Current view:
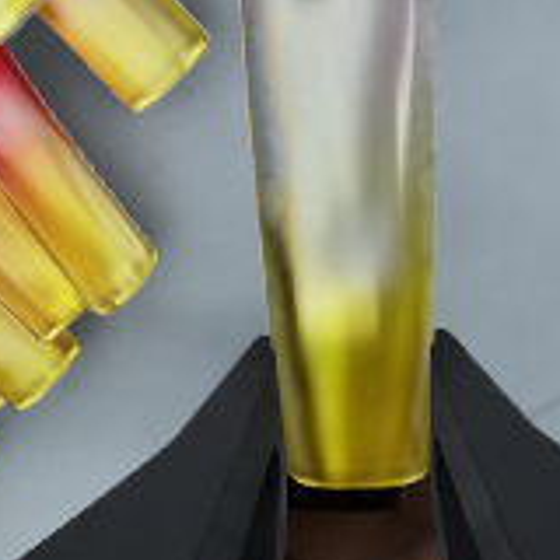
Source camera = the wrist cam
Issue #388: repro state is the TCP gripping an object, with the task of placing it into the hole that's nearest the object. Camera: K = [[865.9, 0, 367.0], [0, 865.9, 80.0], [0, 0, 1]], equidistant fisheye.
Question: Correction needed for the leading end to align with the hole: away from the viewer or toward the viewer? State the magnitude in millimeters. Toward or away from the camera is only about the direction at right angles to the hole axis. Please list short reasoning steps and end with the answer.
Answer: Leading end at (359, 468), hole at (326, 485)
Gap along the axis ≈ 3.3 mm
Pushed straight in, it lands at (357, 485)
Its miss has a component of 1.9 px away from the viewer
Scale that way ≈ 4.12 px/mm
Offset = 1.9 / 4.12 = 0.5 mm
Answer: Toward, 0.5 mm
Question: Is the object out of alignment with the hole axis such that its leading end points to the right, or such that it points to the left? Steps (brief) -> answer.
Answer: Leading end at (359, 468)
50 mm back along its center line: (343, 150)
If it were straight, that would be at (384, 133)
The difference has a component of 39.5 px to the left
At about 8.45 px/mm, that's 39.5 / 8.45 = 4.7 mm
Its rear end leans asin(4.7 / 50) = 5° that way, so its leading end points to the right
Answer: Right
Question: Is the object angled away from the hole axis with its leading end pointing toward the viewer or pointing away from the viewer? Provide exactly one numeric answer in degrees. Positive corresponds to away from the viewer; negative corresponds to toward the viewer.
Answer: 8
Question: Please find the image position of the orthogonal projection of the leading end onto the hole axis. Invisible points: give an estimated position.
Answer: (327, 467)
